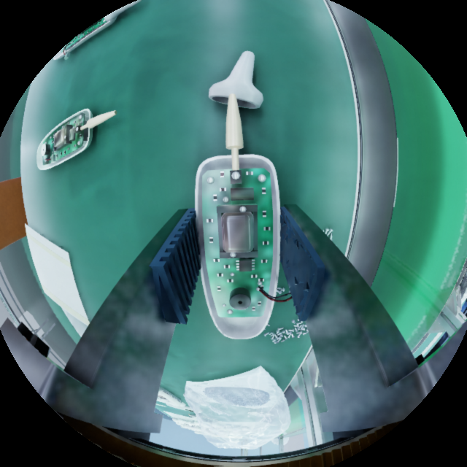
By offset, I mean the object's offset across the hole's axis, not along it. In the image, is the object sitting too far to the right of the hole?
No

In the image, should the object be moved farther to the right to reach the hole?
Yes

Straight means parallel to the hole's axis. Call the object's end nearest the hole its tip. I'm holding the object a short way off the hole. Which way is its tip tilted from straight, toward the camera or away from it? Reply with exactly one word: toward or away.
away

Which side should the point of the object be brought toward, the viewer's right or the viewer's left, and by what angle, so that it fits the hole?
The viewer's right, 15°

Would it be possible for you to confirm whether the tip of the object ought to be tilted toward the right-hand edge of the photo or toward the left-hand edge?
It ought to be tilted toward the right-hand edge.

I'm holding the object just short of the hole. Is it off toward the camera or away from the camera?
It's off toward the camera.

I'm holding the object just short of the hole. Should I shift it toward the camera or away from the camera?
I should shift it away from the camera.

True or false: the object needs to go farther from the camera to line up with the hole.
True
